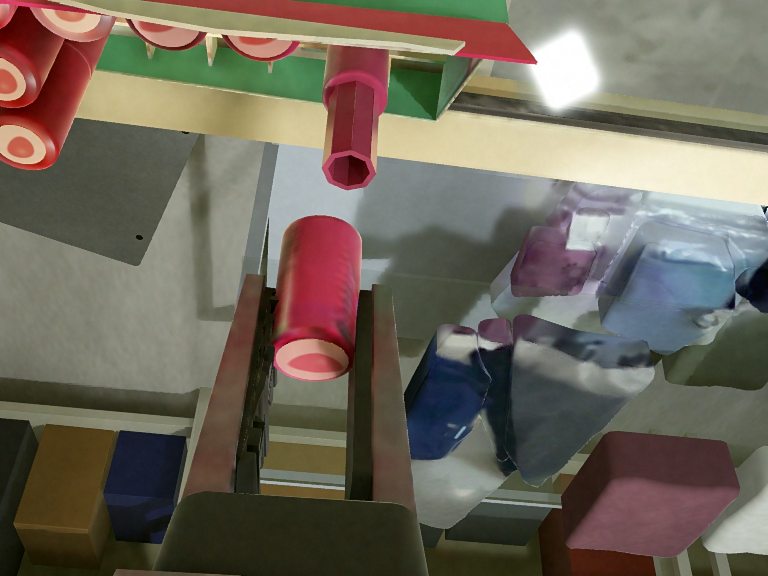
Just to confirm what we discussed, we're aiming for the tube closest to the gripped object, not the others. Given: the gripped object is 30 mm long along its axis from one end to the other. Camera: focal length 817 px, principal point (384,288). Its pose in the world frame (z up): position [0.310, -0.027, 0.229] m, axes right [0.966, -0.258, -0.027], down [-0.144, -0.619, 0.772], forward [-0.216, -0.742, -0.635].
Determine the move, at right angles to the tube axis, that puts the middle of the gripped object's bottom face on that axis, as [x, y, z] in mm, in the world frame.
[2.8, -5.4, 0.0]

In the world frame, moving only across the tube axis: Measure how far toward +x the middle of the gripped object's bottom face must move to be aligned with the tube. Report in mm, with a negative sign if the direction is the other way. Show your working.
Move to the right ≈ 4.6 mm, along [0.93, -0.36, 0.00]
Move away from the viewer ≈ 4.0 mm, along [-0.36, -0.93, 0.00]
x: 4.6 × 0.93 + 4.0 × -0.36 = 2.8 mm
Answer: +2.8

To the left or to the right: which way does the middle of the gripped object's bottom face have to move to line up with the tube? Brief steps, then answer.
Leading end at (322,241), tube at (349,170)
Gap along the axis ≈ 27.0 mm
Pushed straight on, it lands at (330,156)
Its miss has a component of 19.5 px to the left
Scale that way ≈ 4.26 px/mm
Offset = 19.5 / 4.26 = 4.6 mm
Answer: right

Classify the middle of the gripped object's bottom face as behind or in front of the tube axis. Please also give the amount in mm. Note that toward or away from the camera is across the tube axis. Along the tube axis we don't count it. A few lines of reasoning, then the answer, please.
Leading end at (322,241), tube at (349,170)
Gap along the axis ≈ 27.0 mm
Pushed straight on, it lands at (330,156)
Its miss has a component of 12.9 px toward the viewer
Scale that way ≈ 3.19 px/mm
Offset = 12.9 / 3.19 = 4.0 mm
Answer: in front, 4.0 mm

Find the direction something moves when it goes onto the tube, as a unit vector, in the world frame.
[0.00, 0.00, -1.00]

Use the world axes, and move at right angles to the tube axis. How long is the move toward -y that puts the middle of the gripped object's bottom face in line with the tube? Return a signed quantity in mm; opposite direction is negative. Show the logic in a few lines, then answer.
Move to the right ≈ 4.6 mm, along [0.93, -0.36, 0.00]
Move away from the viewer ≈ 4.0 mm, along [-0.36, -0.93, 0.00]
y: 4.6 × -0.36 + 4.0 × -0.93 = -5.4 mm
Answer: +5.4

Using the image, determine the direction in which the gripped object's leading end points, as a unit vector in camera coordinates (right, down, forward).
[0.02, -0.78, 0.62]

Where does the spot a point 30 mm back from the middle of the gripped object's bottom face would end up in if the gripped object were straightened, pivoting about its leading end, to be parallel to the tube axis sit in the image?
(310,358)

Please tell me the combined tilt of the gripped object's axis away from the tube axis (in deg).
1°
